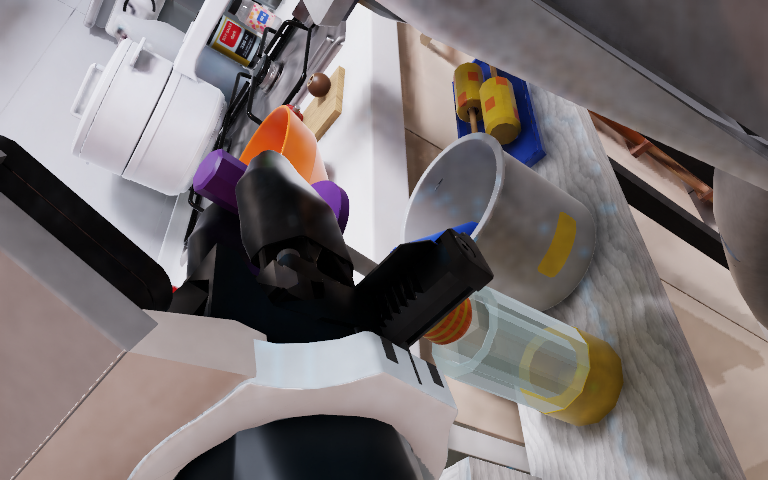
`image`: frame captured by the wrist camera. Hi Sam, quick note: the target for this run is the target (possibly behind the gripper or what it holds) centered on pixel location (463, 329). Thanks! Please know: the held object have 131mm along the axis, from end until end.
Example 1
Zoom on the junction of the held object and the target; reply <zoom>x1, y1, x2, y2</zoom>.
<zoom>240, 120, 540, 420</zoom>
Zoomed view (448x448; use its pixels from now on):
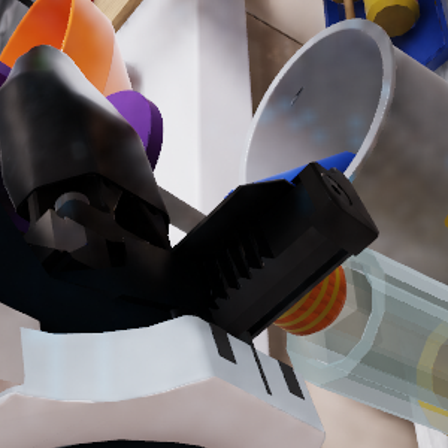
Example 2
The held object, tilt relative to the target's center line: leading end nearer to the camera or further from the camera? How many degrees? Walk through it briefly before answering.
If it were straight, the held object would be seen about 54° from end-on
It's seen about 45° from end-on
Its rear end leans 54 - 45 = 9° nearer to the camera, so its leading end points further from the camera
So: 9 deg further
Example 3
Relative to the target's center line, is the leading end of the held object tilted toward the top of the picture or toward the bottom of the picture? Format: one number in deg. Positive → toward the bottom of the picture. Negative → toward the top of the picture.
6
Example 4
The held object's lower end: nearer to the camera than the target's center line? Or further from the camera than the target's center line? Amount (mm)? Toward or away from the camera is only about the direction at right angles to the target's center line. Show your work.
Leading end at (318, 299), target at (333, 313)
Gap along the axis ≈ 13.5 mm
Pushed straight in, it lands at (351, 313)
Its miss has a component of 17.3 px nearer to the camera
Scale that way ≈ 1.97 px/mm
Offset = 17.3 / 1.97 = 8.8 mm
So: 8.8 mm nearer
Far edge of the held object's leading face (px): (294, 288)
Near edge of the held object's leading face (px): (344, 311)
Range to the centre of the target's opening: 28.3 cm
